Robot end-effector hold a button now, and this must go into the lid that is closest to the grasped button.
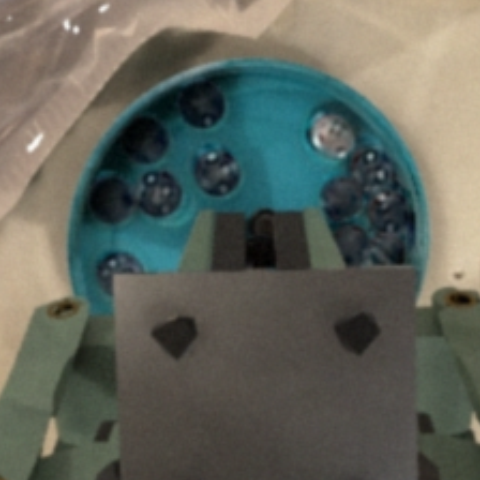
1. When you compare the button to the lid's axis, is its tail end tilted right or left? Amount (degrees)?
Unclear from this view: somewhere between 17° left and 22° right. I'd look again from closer, or from another side.
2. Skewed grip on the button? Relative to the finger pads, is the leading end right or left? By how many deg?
Hard to tell from this view: probably between 34° left and 6° right. I'd look again from closer, or from another side.
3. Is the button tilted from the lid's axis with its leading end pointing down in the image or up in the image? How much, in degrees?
Can't tell exactly from this view: probably between 54° up and 15° up. A closer look or another angle would help.
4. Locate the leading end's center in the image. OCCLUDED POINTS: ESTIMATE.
x=260, y=254
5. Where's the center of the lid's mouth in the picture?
x=259, y=249
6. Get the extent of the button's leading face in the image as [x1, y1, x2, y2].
[235, 233, 284, 274]
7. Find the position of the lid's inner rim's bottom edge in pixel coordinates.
x=259, y=418
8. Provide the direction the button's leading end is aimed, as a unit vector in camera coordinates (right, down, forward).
[-0.03, -0.54, 0.84]
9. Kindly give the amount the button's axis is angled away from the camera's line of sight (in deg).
32°
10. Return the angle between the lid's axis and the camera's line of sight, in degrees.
15°
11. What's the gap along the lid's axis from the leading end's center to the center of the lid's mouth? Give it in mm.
5.5 mm
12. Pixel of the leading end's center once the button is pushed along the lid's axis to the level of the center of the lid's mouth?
x=256, y=251
